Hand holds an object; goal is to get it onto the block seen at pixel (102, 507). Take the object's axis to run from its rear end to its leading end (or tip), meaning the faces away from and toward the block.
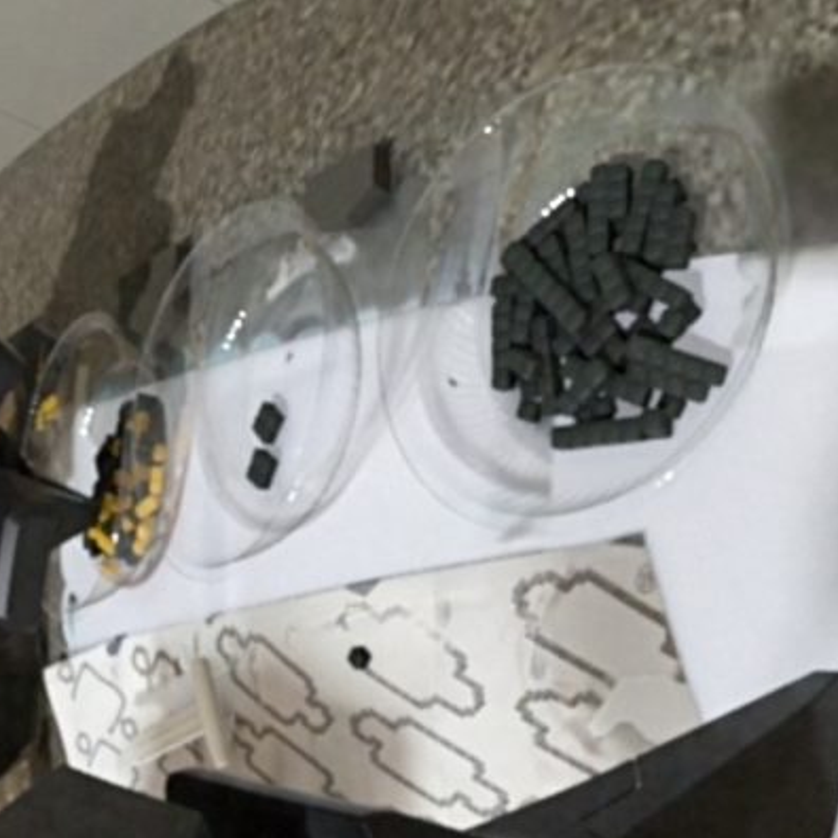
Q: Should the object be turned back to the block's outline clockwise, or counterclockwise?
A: counterclockwise

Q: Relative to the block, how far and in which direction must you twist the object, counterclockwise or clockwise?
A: Twist it 17° counterclockwise.
